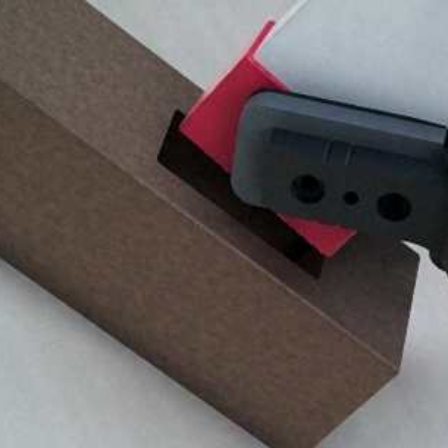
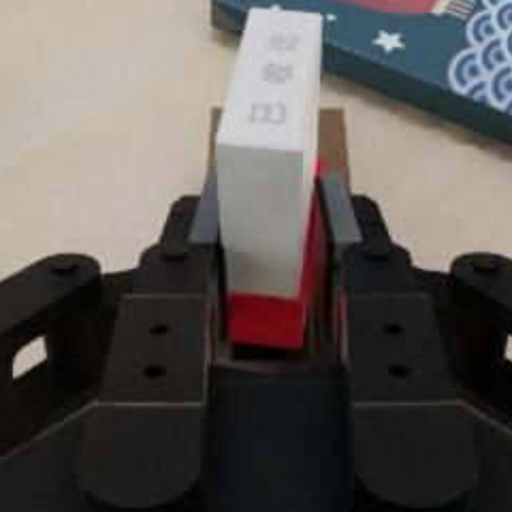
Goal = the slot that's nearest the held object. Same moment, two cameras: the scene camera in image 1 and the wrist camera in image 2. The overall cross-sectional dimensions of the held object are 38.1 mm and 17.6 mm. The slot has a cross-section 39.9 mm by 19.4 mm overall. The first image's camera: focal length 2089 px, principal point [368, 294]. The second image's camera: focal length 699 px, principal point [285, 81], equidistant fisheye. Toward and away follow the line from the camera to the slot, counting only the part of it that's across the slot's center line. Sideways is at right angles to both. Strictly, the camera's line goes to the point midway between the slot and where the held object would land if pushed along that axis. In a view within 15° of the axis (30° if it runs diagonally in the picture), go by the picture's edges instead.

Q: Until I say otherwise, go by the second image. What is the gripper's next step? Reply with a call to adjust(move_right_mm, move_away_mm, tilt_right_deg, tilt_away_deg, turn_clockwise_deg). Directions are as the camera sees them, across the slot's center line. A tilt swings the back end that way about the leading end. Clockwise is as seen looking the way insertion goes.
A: adjust(-0.2, -0.1, 0, -1, -8)
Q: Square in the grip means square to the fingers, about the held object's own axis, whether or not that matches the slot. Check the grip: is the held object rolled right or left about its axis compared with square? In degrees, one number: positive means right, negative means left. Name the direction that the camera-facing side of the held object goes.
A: -8.0
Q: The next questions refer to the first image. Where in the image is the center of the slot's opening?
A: [247, 194]
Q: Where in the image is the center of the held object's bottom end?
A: [266, 173]
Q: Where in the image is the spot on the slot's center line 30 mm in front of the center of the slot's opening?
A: [342, 98]
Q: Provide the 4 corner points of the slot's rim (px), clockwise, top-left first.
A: [176, 107], [332, 225], [318, 281], [155, 160]
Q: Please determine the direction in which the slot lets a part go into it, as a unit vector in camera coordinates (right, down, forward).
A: [-0.63, 0.57, 0.52]
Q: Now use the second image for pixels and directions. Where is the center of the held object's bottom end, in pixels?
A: [272, 272]
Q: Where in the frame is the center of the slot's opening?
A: [271, 286]
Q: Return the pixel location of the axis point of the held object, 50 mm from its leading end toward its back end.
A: [273, 132]
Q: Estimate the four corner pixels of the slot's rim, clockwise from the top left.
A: [234, 218], [308, 218], [314, 360], [229, 360]
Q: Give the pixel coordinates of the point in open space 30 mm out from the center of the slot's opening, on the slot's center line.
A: [272, 217]
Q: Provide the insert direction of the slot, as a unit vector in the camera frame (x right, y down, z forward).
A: [-0.02, 0.71, 0.70]
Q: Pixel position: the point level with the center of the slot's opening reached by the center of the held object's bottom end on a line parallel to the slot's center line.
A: [272, 285]
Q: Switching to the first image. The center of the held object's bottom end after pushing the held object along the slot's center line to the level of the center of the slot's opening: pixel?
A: [246, 193]
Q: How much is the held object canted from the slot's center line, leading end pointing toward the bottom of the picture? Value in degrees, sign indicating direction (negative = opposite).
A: 0.5
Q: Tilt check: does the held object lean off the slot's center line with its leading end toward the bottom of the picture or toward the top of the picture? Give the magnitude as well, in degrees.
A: Down, 0.5 deg
